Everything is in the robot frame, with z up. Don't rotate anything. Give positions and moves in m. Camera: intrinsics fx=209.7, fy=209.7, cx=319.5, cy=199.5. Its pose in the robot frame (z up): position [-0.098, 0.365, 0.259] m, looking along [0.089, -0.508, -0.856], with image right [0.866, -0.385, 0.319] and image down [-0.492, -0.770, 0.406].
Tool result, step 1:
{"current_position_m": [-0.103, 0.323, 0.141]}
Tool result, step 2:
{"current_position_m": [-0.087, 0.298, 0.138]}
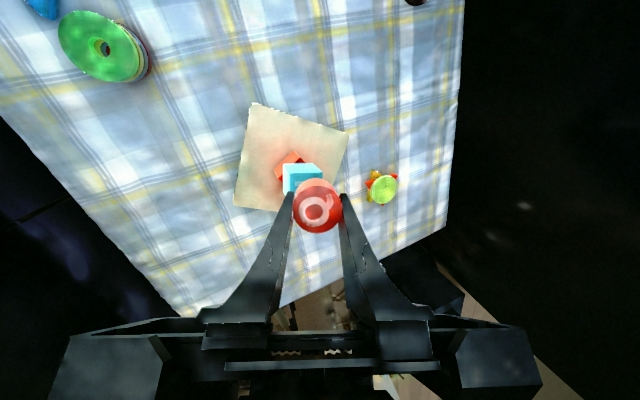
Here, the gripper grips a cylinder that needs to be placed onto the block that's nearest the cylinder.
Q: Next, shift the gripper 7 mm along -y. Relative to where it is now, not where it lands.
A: [0.000, -0.007, 0.000]
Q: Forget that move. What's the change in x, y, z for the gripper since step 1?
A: [0.016, -0.025, -0.003]
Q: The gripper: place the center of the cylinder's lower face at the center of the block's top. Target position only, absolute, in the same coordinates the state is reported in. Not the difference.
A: [-0.088, 0.295, 0.111]
